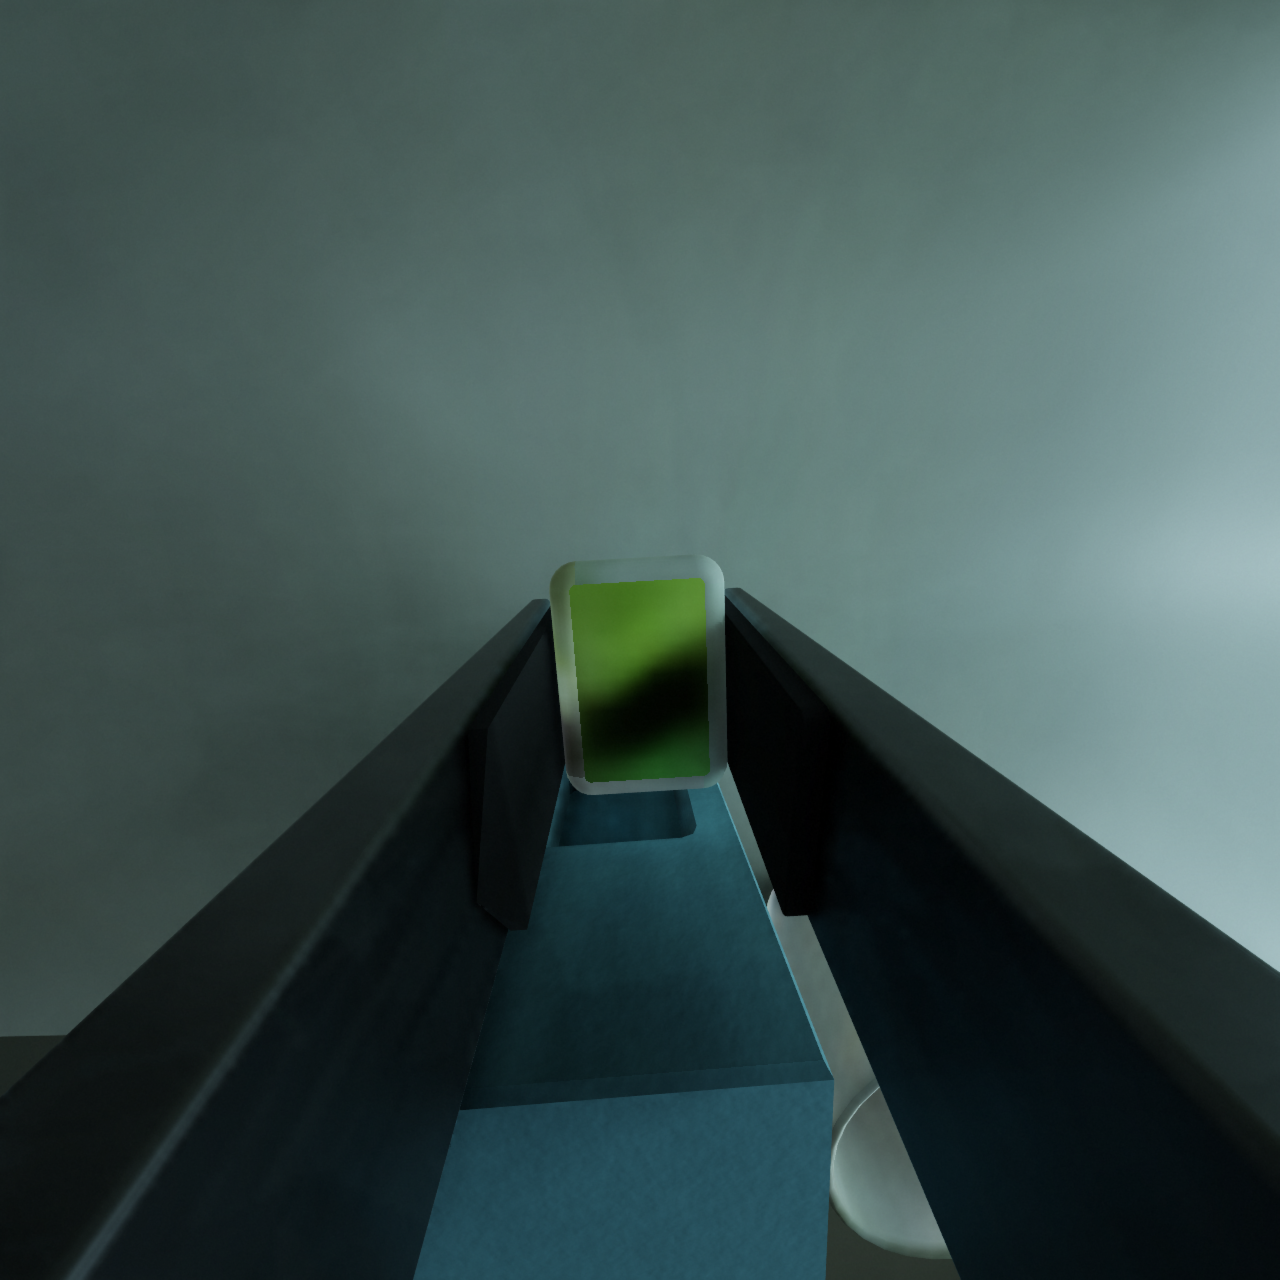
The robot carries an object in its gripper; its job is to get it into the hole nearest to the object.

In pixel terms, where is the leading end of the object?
(644, 734)
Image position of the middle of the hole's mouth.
(613, 762)
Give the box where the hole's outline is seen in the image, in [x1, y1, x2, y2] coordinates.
[517, 713, 699, 849]
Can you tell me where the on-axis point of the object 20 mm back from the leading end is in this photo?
(639, 656)
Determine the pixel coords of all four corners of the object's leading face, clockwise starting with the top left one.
(598, 700), (684, 694), (723, 792), (574, 801)
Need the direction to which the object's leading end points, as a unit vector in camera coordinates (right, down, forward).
[0.06, 0.98, 0.18]
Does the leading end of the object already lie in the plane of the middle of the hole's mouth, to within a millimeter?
no
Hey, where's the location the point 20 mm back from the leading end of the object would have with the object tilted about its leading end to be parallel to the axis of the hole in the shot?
(639, 657)
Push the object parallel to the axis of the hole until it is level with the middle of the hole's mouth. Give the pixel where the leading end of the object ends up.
(646, 769)
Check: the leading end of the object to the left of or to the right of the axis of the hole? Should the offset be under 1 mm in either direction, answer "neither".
right
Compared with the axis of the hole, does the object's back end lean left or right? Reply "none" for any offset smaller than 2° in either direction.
none
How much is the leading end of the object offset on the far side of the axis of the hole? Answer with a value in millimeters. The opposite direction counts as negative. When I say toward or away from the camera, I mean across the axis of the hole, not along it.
-5.2
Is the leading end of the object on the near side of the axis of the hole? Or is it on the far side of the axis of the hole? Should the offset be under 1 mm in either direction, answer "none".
near side
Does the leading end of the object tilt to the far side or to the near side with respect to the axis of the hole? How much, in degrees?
1° to the near side
